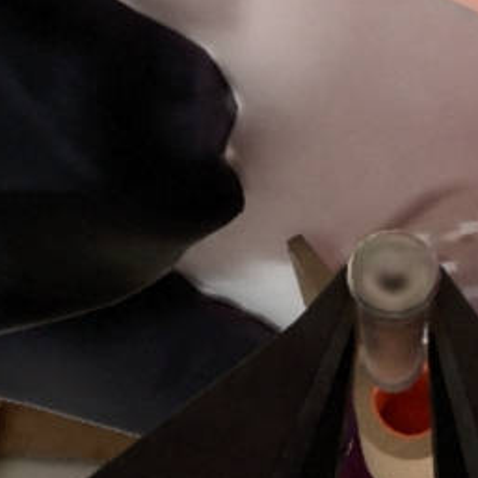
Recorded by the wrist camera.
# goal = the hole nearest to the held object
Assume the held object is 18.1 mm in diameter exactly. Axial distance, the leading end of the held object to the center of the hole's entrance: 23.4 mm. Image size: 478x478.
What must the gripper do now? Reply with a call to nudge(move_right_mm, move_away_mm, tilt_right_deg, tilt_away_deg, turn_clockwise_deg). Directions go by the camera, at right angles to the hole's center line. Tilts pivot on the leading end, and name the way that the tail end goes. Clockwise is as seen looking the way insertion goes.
nudge(5.2, -2.5, -1, 4, 0)
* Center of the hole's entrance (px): [409, 395]
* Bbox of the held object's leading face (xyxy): [360, 324, 424, 392]
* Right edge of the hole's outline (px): [444, 396]
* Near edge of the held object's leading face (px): [391, 392]
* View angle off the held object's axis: 17°
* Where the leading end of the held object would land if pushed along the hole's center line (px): [392, 386]
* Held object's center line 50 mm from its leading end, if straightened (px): [390, 259]
